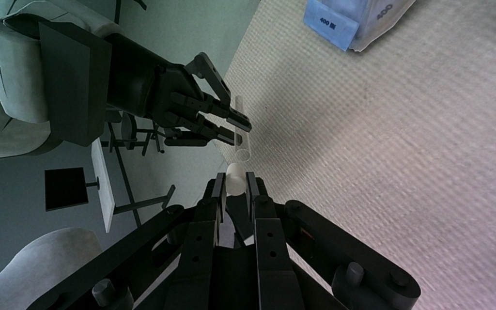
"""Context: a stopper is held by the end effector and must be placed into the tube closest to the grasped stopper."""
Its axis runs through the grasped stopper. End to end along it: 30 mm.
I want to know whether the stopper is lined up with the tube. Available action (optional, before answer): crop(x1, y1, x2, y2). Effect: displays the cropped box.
crop(190, 110, 290, 210)
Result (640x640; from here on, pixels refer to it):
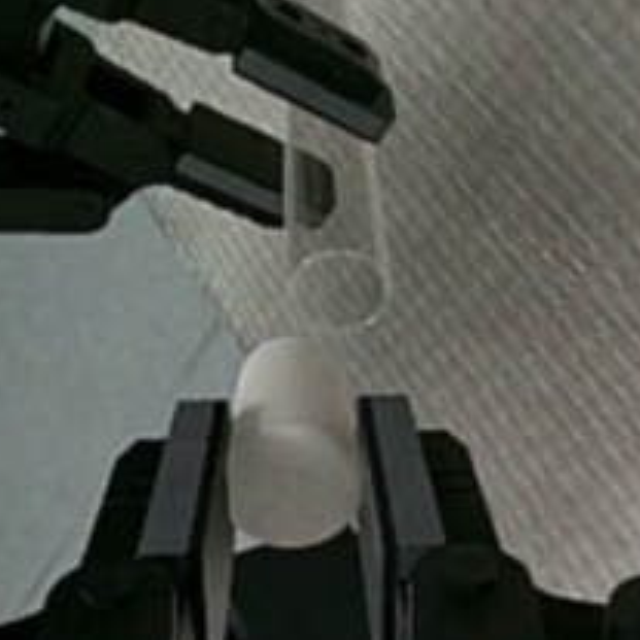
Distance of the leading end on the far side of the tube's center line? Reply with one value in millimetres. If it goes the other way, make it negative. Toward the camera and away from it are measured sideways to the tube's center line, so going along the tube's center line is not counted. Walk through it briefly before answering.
Leading end at [292, 379], tube at [339, 294]
Gap along the axis ≈ 34.4 mm
Pushed straight in, it lands at [290, 250]
Its miss has a component of 46.3 px nearer to the camera
Scale that way ≈ 4.24 px/mm
Offset = 46.3 / 4.24 = 10.9 mm
So: -10.9
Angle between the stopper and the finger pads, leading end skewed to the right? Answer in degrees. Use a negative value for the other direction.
0
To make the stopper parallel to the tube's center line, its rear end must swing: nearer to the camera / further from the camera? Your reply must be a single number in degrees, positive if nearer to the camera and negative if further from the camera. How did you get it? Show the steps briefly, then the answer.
Leading end at [292, 379]
30 mm back along its center line: [292, 492]
If it were straight, that would be at [293, 533]
The difference has a component of 35.5 px nearer to the camera
At about 4.87 px/mm, that's 35.5 / 4.87 = 7.3 mm
Its rear end leans asin(7.3 / 30) = 14° that way, so its leading end points further from the camera
So: -14
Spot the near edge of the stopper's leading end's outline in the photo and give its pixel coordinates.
[289, 333]
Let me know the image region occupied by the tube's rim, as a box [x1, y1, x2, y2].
[292, 257, 384, 329]
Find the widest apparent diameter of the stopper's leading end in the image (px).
104
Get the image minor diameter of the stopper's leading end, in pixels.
90
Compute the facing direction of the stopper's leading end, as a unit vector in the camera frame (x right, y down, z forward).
[-0.07, -0.41, 0.91]
